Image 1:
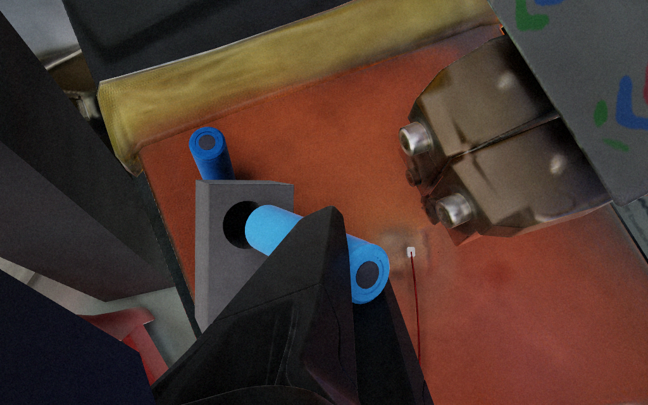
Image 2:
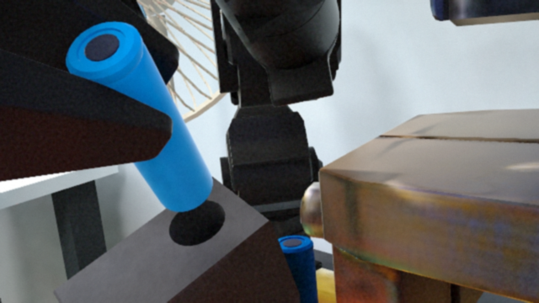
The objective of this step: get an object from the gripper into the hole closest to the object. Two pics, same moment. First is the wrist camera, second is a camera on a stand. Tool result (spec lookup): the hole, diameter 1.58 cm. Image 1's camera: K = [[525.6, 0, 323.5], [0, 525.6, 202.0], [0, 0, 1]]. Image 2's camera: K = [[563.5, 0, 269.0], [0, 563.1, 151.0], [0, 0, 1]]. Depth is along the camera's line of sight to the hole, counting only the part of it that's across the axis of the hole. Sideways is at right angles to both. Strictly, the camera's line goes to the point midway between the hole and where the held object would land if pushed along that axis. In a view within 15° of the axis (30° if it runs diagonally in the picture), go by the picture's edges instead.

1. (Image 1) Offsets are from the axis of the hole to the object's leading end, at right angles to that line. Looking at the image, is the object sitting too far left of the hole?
No
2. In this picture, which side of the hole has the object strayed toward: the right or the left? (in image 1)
It has strayed toward the right.
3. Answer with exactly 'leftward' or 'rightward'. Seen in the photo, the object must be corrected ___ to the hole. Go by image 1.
leftward
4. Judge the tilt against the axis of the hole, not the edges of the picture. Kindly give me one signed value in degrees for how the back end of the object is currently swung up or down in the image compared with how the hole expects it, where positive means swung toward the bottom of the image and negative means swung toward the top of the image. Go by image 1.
+6°
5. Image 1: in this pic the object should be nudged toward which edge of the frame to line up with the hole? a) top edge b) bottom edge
b
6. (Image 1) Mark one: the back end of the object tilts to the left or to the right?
right
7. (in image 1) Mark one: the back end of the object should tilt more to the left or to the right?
left
